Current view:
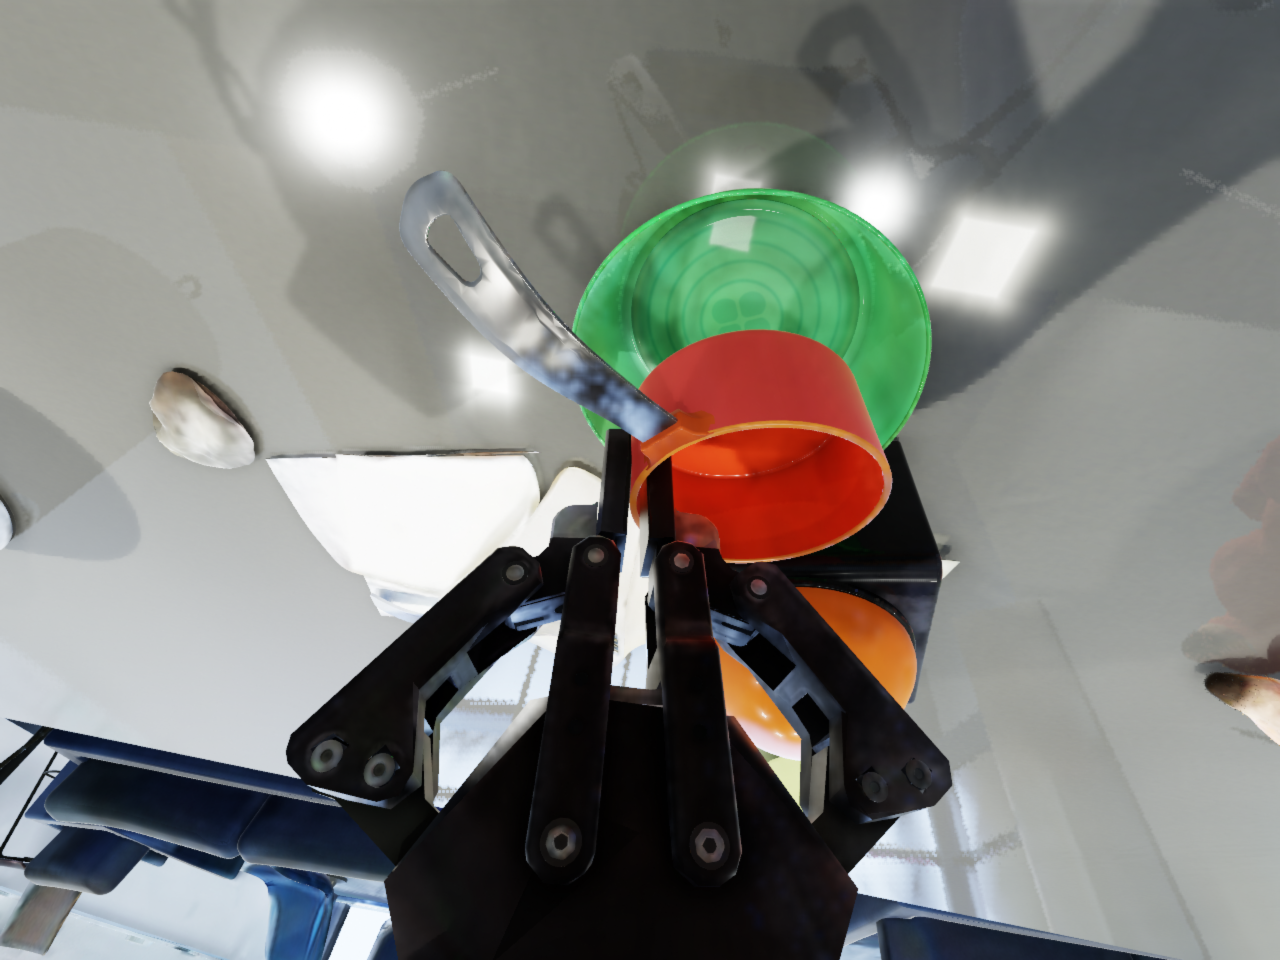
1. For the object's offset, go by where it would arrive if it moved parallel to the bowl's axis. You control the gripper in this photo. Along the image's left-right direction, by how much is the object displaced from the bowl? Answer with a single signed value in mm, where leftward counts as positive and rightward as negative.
+0.8 mm
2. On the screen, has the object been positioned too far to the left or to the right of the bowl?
It has been positioned too far to the left.
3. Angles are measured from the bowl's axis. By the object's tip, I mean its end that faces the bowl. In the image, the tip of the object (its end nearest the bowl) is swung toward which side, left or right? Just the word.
left
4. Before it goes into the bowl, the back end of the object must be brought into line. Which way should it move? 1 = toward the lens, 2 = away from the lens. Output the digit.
1
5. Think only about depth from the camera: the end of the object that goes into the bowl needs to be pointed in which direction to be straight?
Away from the camera
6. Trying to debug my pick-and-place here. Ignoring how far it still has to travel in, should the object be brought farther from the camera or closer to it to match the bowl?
Closer
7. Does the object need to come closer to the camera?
Yes.
